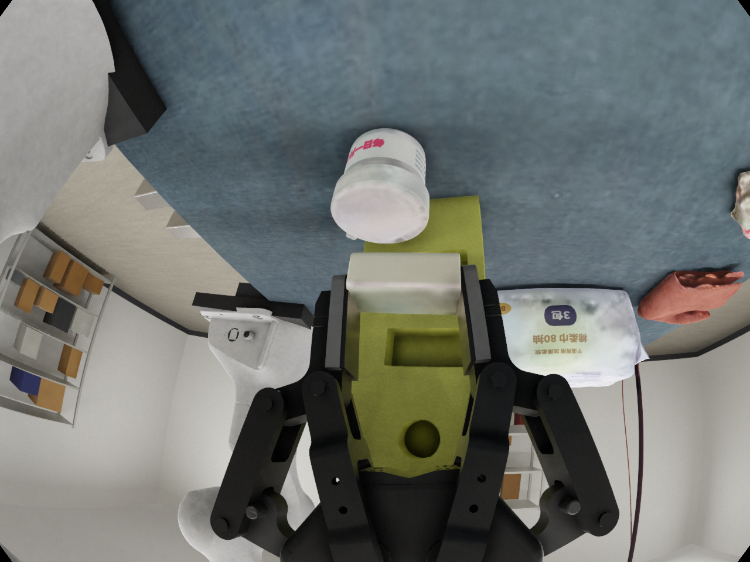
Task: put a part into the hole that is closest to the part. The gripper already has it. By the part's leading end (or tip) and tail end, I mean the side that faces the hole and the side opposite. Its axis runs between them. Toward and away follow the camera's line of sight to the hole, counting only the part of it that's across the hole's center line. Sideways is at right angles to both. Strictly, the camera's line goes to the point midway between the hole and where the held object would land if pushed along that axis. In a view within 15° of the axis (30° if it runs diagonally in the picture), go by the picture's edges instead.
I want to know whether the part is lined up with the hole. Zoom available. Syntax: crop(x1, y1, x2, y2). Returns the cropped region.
crop(310, 230, 480, 400)
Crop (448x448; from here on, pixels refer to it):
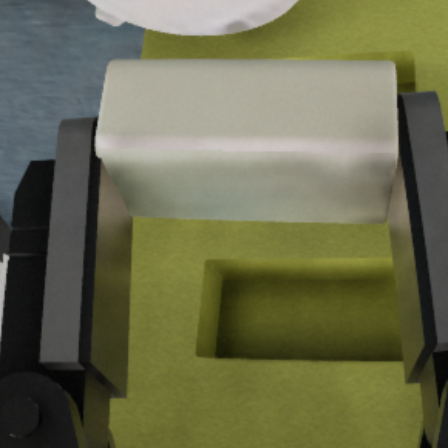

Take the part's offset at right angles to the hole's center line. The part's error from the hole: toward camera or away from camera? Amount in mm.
Away from camera, 7.3 mm.

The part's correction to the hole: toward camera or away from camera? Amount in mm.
Toward camera, 7.3 mm.

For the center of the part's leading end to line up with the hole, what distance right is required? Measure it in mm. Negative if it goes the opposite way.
-4.5

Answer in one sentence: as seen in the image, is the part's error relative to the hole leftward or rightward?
Its error is rightward.

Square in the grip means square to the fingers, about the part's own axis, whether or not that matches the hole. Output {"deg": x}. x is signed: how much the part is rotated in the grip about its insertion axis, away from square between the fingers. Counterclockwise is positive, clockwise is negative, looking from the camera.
{"deg": -6}

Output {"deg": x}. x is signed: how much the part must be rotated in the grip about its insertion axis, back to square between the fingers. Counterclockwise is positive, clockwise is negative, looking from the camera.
{"deg": 6}

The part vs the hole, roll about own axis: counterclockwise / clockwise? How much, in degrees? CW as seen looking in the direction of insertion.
Counterclockwise, 1°

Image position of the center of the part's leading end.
(259, 179)

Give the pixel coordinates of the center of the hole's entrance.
(306, 308)

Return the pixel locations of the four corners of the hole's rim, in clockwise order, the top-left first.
(205, 259), (418, 257), (416, 361), (194, 357)

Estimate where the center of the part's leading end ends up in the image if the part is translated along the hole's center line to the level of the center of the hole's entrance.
(308, 270)
